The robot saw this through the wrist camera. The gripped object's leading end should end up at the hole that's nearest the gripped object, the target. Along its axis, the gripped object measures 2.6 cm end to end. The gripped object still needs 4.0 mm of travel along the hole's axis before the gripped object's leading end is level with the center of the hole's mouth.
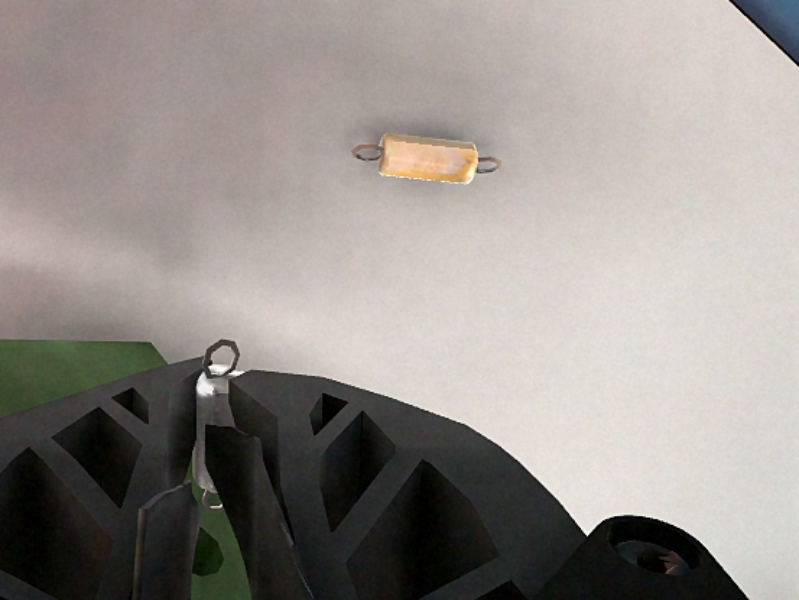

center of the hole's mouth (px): (191, 547)
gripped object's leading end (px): (220, 512)
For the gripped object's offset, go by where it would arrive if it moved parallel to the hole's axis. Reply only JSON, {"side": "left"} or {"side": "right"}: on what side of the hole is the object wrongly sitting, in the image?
{"side": "right"}
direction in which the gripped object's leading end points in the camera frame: [-0.01, 0.96, 0.28]
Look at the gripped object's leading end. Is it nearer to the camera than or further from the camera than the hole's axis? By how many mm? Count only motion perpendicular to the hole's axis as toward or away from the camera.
further, 4.3 mm
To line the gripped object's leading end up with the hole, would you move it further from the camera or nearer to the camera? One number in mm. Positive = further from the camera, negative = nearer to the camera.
-4.3
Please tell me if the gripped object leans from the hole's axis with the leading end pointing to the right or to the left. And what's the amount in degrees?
right, 24.3°
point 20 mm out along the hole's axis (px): (256, 431)
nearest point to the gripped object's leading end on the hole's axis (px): (203, 524)
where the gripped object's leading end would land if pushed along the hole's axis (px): (208, 534)
